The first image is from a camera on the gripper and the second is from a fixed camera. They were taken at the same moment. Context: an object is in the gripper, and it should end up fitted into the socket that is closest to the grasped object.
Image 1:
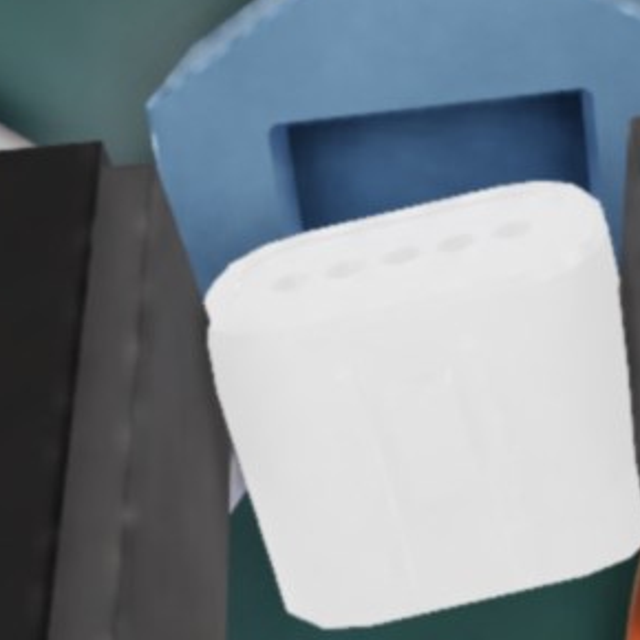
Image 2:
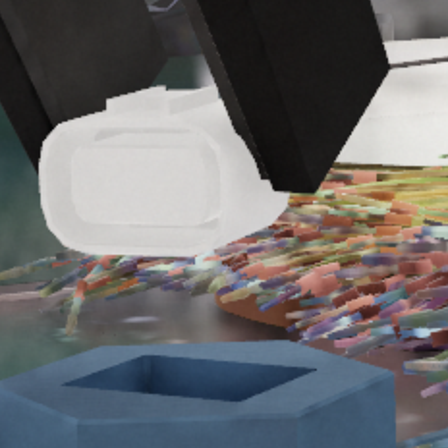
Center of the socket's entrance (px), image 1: (444, 226)
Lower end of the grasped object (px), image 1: (436, 337)
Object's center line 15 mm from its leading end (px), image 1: (438, 428)
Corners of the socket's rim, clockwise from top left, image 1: (266, 125), (592, 87), (614, 322), (303, 360)
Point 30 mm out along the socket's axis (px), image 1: (449, 363)
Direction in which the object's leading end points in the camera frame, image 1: [-0.06, -0.27, 0.96]
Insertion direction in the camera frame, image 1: [-0.05, -0.25, 0.97]
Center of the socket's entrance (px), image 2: (190, 377)
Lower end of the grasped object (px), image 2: (170, 242)
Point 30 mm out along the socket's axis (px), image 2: (182, 172)
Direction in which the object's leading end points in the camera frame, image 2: [0.05, 0.98, 0.17]
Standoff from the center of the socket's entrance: 20.2 mm
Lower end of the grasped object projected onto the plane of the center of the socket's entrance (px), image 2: (175, 379)
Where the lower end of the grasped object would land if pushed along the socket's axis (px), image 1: (435, 249)
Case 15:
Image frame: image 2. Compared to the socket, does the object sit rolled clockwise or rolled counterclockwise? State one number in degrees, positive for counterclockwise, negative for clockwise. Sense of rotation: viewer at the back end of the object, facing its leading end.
7
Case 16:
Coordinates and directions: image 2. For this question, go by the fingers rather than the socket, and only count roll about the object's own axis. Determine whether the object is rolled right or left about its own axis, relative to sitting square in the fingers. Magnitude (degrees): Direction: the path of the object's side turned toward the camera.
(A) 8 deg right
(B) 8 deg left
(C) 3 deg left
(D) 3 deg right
A
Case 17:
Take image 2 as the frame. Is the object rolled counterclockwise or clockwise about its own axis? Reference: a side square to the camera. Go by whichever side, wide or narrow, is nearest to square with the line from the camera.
Clockwise
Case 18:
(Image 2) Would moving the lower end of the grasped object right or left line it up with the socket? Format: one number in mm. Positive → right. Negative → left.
2.1
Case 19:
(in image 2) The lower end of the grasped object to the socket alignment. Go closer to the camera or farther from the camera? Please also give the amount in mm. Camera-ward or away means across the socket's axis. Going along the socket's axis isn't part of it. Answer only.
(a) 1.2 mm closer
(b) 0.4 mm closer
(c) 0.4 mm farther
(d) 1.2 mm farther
d
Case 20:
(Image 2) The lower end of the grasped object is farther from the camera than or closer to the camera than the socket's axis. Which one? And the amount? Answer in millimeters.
1.2 mm closer
